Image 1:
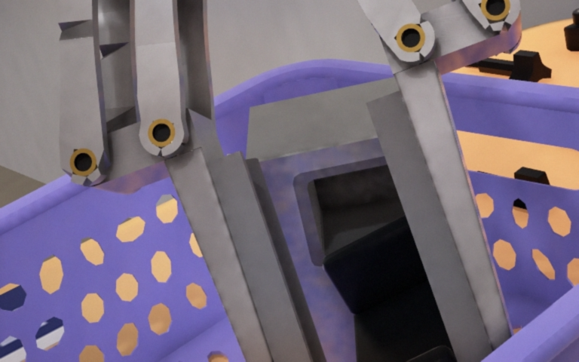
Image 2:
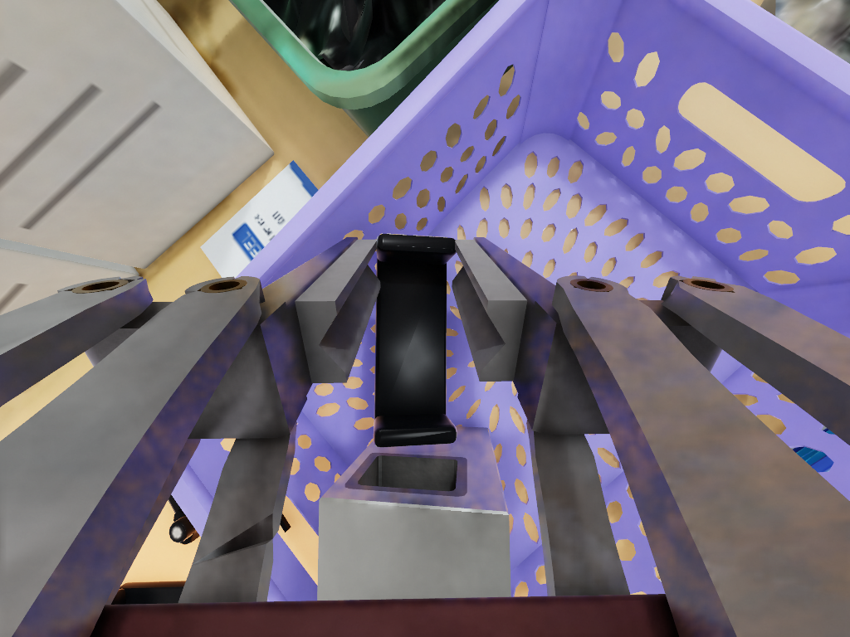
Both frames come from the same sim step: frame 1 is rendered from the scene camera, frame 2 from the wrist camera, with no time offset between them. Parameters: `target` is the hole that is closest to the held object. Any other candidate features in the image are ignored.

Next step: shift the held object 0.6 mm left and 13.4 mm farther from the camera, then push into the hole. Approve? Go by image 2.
No. That move goes the wrong way. Twist the held object 17 degrees clockwise, as seen from its tail end. Move the held object 0.6 mm left and 13.4 mm closer to the camera. Then push it straight in.

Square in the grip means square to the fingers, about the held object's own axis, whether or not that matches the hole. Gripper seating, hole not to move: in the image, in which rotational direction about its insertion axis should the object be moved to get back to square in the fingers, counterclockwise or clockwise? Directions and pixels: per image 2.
Clockwise

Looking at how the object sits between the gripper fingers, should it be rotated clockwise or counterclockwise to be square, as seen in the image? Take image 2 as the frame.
Clockwise

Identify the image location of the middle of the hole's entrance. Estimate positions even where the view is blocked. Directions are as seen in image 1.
(371, 208)

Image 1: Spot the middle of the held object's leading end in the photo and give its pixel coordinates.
(390, 263)

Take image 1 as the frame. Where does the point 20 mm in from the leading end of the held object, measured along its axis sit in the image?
(394, 299)

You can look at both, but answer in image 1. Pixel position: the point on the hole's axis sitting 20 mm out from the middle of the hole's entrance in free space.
(376, 241)

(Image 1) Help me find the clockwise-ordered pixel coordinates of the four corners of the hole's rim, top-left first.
(305, 181), (421, 157), (436, 234), (323, 257)

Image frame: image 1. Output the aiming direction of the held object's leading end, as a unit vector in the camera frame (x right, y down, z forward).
[0.02, -0.39, 0.92]

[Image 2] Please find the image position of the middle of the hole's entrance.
(411, 471)

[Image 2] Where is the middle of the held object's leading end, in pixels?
(412, 436)

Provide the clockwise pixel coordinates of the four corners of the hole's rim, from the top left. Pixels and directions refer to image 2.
(377, 455), (457, 459), (455, 491), (355, 484)

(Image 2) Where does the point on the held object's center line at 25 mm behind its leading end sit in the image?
(413, 371)

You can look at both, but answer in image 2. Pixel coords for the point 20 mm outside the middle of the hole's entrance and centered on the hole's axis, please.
(411, 410)

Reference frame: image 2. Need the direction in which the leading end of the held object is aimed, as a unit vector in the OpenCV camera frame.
[-0.01, 1.00, -0.05]

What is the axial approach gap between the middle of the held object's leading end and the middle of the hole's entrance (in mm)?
7.0

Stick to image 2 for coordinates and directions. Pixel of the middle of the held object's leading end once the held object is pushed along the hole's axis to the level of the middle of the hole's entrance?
(412, 455)

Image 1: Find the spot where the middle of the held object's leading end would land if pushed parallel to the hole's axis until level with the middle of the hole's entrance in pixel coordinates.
(388, 251)

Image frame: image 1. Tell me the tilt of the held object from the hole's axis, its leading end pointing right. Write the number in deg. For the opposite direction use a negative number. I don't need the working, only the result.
+1

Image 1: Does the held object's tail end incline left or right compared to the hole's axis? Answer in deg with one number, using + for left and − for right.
+1

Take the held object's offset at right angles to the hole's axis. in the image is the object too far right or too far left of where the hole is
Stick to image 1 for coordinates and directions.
too far right
